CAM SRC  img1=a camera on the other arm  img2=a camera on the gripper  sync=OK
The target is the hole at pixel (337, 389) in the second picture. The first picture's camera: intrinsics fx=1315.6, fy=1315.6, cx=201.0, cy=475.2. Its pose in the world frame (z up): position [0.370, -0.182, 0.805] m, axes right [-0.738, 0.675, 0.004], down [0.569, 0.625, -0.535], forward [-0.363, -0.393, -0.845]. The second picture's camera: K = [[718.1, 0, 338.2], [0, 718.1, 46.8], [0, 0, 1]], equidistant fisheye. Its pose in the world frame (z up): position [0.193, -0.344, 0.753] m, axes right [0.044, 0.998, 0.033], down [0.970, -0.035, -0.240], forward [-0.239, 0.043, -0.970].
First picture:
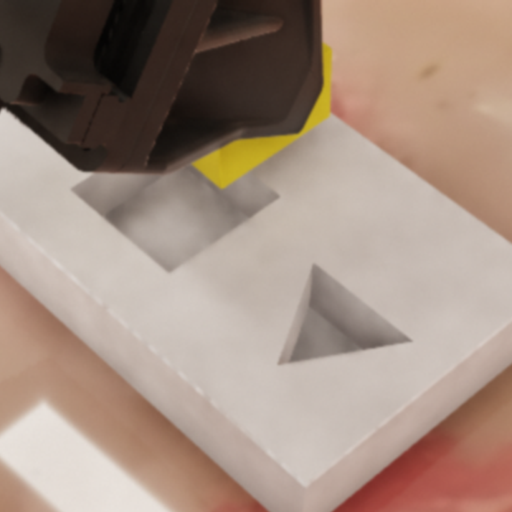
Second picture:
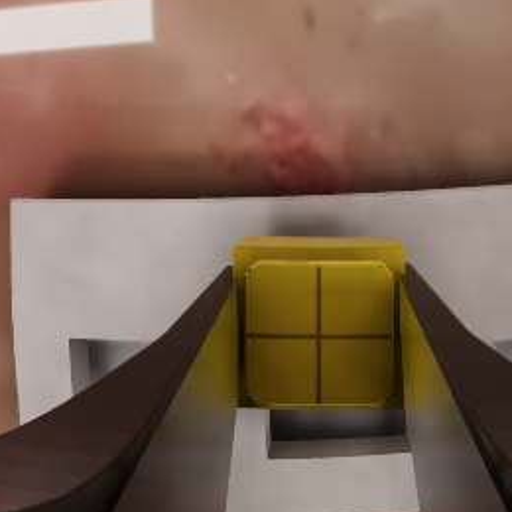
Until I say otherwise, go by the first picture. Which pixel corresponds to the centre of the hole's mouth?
[175, 192]

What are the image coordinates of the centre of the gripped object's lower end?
[229, 114]

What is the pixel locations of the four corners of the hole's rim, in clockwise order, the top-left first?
[69, 189], [180, 118], [281, 196], [168, 273]

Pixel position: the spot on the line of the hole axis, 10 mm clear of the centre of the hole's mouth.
[174, 159]

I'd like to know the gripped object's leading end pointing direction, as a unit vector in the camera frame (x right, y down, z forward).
[0.06, 0.51, 0.86]

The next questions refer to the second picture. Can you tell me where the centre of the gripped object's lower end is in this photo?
[320, 311]

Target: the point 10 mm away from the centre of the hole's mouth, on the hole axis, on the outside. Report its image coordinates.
[339, 399]

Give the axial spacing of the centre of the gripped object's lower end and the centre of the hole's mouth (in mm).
8.7 mm

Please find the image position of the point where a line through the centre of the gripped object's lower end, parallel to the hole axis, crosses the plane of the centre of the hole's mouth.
[319, 306]

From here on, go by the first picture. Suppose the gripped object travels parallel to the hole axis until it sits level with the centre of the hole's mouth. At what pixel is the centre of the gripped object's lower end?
[229, 143]

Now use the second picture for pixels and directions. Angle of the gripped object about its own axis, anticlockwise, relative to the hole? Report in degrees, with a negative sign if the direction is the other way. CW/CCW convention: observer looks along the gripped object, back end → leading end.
-3

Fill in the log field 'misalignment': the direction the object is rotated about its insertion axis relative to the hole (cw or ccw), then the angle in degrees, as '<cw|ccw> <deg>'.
cw 3

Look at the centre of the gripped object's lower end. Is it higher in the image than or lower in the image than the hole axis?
Higher

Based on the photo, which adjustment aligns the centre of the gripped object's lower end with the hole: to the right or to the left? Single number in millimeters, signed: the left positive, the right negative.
-4.0

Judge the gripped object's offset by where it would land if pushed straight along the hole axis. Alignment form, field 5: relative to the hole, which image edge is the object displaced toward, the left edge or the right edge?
Left edge

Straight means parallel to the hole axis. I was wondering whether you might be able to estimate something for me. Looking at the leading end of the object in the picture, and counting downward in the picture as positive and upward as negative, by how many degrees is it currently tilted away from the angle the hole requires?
-4°

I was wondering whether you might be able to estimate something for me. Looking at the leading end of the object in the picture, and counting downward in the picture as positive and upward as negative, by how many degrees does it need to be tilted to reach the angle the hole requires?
+4°

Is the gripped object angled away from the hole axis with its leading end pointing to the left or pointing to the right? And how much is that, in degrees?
Right, 1°
